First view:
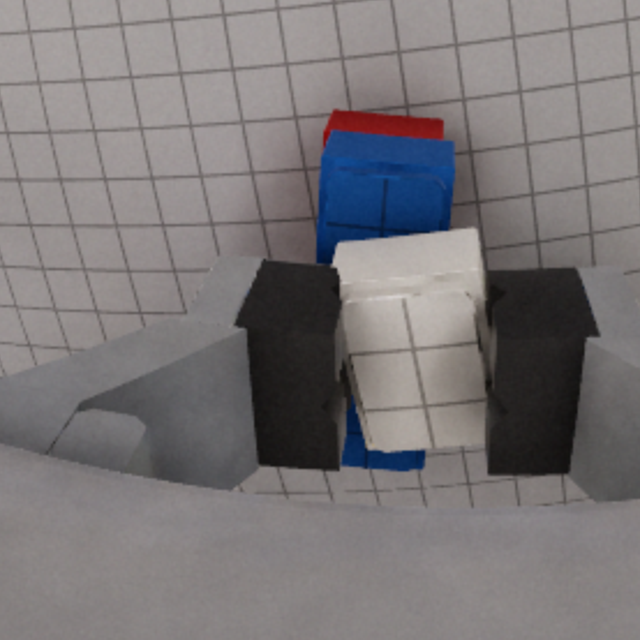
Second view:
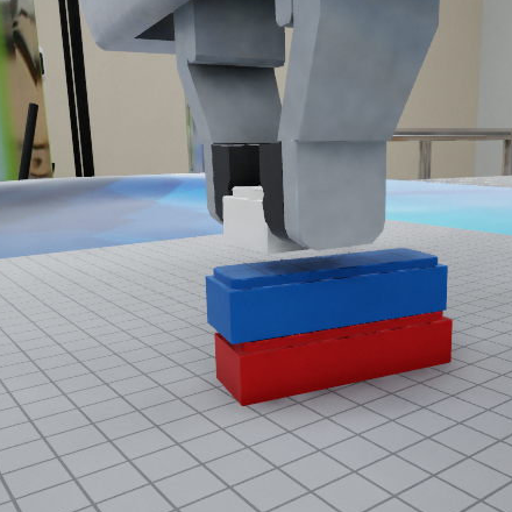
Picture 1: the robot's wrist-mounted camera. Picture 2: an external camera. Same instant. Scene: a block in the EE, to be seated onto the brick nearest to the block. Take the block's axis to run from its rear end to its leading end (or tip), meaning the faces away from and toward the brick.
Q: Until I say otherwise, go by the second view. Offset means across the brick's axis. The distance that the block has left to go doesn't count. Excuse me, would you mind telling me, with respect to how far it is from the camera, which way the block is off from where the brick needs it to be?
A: Too far from the camera

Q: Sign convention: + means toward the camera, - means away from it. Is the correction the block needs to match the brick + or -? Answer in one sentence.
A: The correction is +.

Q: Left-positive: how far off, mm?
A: 7 mm

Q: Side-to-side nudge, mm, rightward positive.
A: 7 mm
